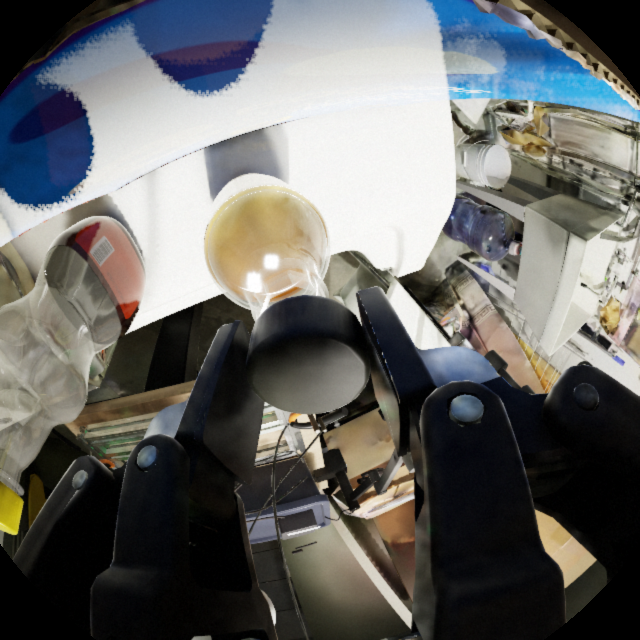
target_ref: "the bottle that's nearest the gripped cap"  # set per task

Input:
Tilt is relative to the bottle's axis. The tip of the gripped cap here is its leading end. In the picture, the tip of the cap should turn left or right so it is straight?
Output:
left
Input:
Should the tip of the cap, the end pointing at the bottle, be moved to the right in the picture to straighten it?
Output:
No
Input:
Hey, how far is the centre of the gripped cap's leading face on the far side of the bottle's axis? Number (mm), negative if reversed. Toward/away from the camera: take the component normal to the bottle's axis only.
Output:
-2.9
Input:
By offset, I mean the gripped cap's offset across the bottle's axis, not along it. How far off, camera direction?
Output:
2.9 mm too close to the camera.
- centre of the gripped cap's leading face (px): (307, 343)
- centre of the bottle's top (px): (295, 316)
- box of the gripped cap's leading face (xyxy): [251, 294, 363, 381]
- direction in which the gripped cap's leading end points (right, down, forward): [-0.04, -0.58, 0.81]
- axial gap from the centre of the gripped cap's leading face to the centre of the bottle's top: 17.1 mm
